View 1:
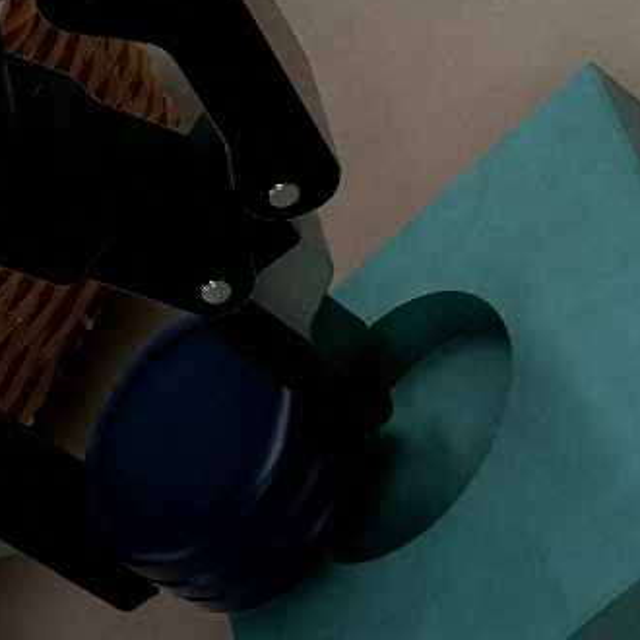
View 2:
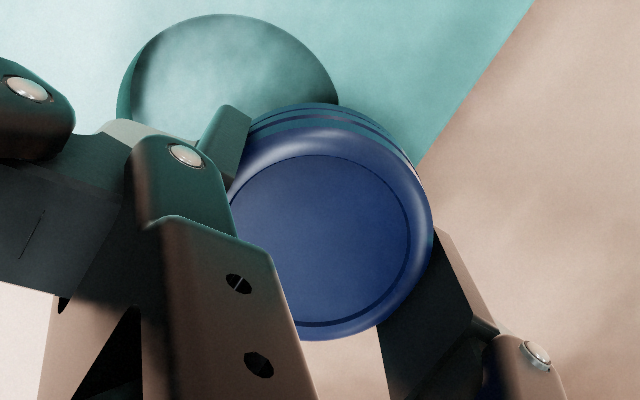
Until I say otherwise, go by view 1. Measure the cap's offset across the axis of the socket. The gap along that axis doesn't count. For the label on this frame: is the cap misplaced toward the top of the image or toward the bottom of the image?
Bottom
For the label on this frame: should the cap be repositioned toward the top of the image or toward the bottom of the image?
Top
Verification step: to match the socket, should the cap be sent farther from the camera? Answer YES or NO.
NO
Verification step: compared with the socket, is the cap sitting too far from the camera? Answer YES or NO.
YES
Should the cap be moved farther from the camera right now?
No
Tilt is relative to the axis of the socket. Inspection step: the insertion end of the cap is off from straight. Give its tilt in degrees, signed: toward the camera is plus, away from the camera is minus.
-6°
